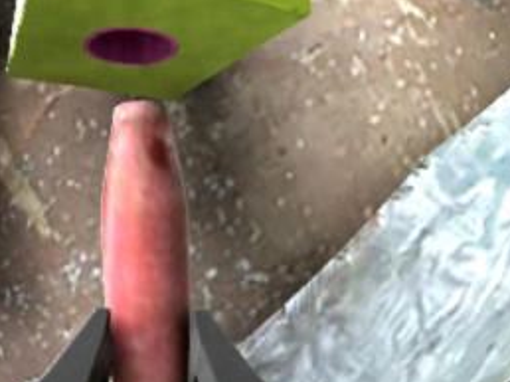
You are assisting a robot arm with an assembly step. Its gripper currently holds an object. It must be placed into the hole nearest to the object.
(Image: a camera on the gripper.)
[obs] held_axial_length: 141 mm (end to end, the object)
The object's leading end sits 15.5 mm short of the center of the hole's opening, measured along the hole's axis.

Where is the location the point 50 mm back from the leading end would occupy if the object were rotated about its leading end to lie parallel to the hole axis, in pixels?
(127, 320)
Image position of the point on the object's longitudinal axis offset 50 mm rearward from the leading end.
(145, 321)
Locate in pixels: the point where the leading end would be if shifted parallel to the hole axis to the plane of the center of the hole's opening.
(143, 48)
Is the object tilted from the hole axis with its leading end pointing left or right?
left
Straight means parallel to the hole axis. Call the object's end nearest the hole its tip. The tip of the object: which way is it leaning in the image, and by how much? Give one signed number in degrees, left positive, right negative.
5°
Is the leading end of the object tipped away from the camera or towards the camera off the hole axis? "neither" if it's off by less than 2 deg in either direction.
neither
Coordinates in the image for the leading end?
(139, 108)
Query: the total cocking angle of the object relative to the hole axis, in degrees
5 deg
